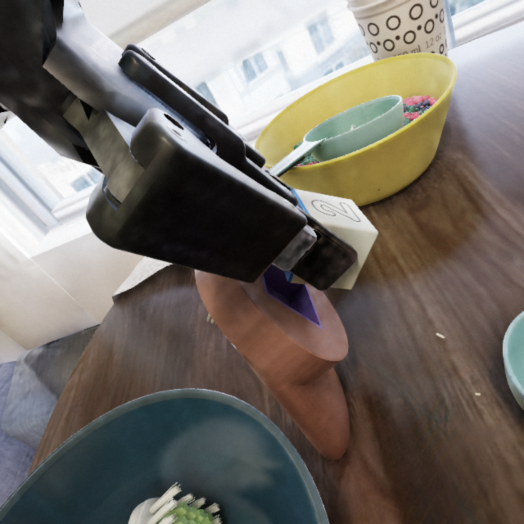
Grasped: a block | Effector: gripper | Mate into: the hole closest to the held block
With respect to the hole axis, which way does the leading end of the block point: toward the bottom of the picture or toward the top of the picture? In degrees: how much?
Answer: down, 21 degrees

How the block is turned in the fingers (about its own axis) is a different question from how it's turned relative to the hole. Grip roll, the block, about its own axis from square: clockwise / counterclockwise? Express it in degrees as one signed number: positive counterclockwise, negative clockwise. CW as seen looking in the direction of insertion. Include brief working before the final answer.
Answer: Across its leading end, its midline runs from [278, 263] to [340, 271]
Square in the fingers, that would run from [278, 263] to [339, 270]
So it's rolled about 1° clockwise
Answer: -1

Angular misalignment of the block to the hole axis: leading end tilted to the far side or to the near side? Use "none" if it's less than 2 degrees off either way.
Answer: far side

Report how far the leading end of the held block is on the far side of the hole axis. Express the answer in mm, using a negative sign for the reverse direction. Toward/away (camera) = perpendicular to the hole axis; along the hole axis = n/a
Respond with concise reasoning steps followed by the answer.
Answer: Leading end at [310, 267], hole at [288, 288]
Gap along the axis ≈ 14.6 mm
Pushed straight in, it lands at [288, 287]
Its miss has a component of 0.3 px to the far side
Scale that way ≈ 0.72 px/mm
Offset = 0.3 / 0.72 = 0.4 mm
Answer: 0.4

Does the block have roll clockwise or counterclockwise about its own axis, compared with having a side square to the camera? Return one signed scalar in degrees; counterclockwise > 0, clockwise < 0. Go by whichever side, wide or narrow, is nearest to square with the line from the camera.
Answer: 30

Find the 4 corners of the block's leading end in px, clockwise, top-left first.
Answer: [271, 245], [329, 253], [352, 290], [287, 283]

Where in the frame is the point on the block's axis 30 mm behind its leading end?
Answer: [334, 209]

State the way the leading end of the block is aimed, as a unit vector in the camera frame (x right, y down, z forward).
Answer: [-0.28, 0.82, 0.50]

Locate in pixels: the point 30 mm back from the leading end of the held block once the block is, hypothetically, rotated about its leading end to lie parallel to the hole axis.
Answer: [358, 221]
